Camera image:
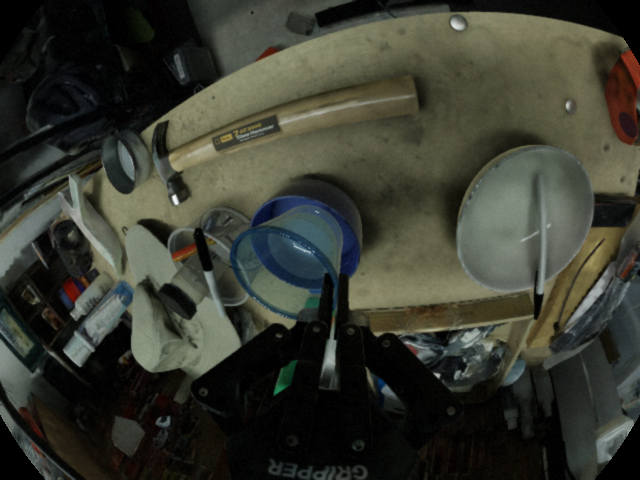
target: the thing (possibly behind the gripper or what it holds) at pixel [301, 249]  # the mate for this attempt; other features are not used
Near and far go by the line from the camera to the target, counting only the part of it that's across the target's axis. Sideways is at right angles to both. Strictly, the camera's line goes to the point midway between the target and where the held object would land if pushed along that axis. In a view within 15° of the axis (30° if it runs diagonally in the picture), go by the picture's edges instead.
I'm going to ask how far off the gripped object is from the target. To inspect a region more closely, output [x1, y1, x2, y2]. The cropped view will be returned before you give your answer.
[220, 80, 470, 330]
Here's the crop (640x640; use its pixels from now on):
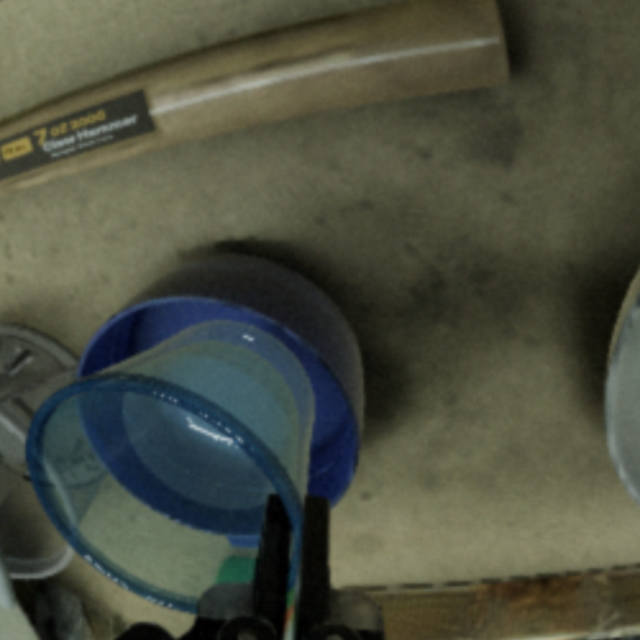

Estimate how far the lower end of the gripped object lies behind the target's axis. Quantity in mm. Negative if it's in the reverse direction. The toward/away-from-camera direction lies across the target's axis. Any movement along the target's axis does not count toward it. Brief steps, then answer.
Leading end at (238, 389), target at (209, 433)
Gap along the axis ≈ 3.8 mm
Pushed straight in, it lands at (241, 383)
Its miss has a component of 58.7 px toward the viewer
Scale that way ≈ 2.24 px/mm
Offset = 58.7 / 2.24 = 26.2 mm
=> -26.2

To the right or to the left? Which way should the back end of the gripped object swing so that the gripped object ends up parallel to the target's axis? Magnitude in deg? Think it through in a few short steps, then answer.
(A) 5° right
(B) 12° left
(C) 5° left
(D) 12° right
Leading end at (238, 389)
50 mm back along its center line: (172, 487)
If it were straight, that would be at (188, 492)
The difference has a component of 17.2 px to the left
At about 3.73 px/mm, that's 17.2 / 3.73 = 4.6 mm
Its back end leans asin(4.6 / 50) = 5° that way, so its leading end points to the right
=> A
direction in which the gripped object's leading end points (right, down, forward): [0.34, -0.55, 0.77]
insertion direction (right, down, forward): [0.25, -0.57, 0.78]
